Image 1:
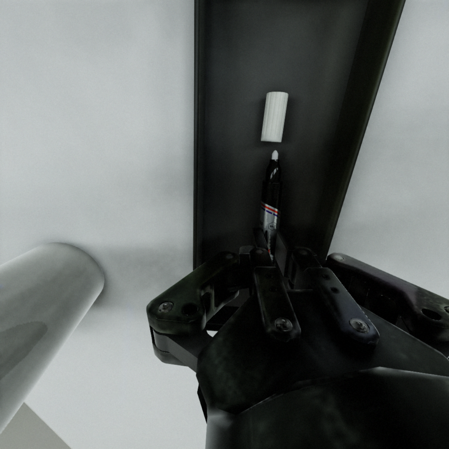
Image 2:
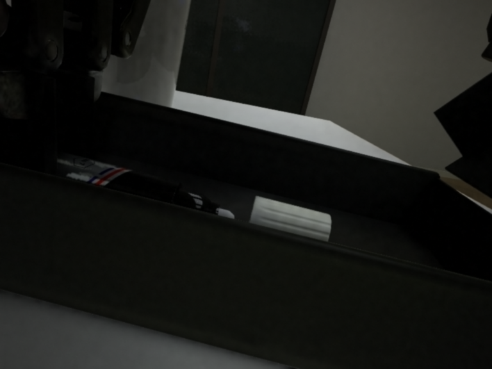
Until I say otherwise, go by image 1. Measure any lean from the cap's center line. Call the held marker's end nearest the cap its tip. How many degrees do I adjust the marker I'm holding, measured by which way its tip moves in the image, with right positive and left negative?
4°
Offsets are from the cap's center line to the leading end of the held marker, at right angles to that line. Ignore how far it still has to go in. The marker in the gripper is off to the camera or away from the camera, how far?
Away from the camera, 1.9 mm.
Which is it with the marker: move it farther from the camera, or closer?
Move it closer to the camera, 1.9 mm.
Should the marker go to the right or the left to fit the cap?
It should go to the left.
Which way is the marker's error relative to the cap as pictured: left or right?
Right
